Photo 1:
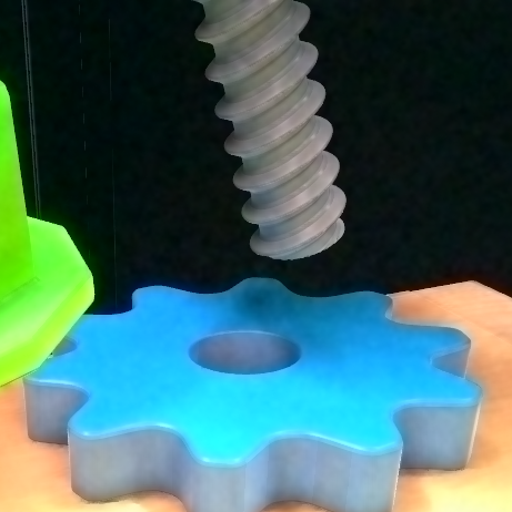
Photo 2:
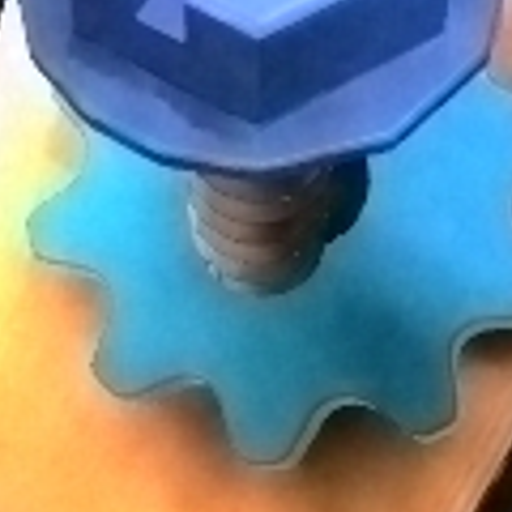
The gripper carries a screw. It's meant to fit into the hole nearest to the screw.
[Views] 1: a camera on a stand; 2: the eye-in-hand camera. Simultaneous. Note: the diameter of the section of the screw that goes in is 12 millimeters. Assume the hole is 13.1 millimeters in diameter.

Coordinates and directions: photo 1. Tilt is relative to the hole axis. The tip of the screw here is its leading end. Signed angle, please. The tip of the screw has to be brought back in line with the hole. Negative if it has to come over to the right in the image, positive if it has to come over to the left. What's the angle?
16°

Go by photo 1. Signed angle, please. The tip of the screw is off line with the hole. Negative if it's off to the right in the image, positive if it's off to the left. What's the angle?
-16°

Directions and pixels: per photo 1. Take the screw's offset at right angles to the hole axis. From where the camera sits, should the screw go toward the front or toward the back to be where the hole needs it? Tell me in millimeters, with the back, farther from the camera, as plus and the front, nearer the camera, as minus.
-6 mm

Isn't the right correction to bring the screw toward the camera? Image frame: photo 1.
Yes

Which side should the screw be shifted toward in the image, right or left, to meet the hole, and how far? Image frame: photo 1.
Left, 5 mm

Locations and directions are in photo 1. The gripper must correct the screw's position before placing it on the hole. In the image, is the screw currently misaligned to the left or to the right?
To the right

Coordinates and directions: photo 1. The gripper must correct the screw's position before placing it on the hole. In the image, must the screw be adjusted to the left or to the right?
To the left

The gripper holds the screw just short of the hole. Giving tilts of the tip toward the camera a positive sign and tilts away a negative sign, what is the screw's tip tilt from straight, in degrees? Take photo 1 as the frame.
-9°

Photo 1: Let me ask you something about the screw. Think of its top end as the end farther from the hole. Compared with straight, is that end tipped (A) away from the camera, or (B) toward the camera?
B

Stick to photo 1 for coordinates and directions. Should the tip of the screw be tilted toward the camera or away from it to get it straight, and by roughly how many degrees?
Toward the camera, 9°
